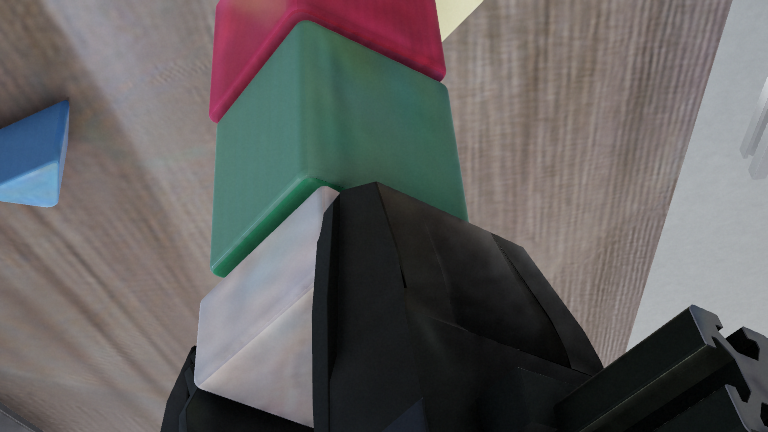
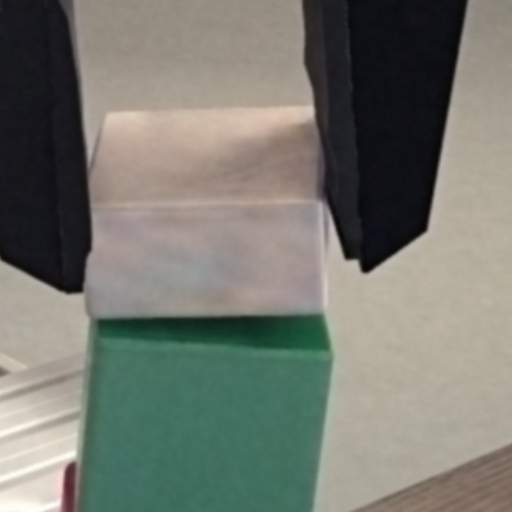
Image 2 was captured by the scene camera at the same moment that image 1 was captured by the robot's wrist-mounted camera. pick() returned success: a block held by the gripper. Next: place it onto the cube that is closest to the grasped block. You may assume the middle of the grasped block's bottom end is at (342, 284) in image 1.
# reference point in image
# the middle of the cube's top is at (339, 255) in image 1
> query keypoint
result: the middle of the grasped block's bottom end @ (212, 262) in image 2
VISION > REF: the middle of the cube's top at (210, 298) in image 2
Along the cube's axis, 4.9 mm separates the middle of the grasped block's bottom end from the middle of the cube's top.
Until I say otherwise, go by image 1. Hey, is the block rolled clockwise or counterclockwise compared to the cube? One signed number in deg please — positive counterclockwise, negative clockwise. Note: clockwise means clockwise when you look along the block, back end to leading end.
-6
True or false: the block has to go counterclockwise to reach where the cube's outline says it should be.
True.
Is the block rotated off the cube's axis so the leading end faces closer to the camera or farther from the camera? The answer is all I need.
farther
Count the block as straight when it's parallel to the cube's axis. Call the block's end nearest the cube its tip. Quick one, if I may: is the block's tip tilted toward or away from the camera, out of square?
Away
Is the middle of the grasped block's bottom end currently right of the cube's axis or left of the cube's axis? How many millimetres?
0 mm
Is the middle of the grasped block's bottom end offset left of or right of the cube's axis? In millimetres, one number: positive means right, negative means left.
0
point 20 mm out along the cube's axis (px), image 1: (347, 381)
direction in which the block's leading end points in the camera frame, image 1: [-0.09, -0.71, 0.70]
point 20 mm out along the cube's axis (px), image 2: (224, 149)
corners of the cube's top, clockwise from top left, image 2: (95, 248), (316, 264), (337, 354), (92, 336)
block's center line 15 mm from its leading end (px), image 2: (205, 154)
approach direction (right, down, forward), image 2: [-0.08, 0.96, 0.28]
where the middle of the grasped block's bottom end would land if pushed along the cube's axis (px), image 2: (209, 298)
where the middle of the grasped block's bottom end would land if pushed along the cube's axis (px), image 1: (340, 255)
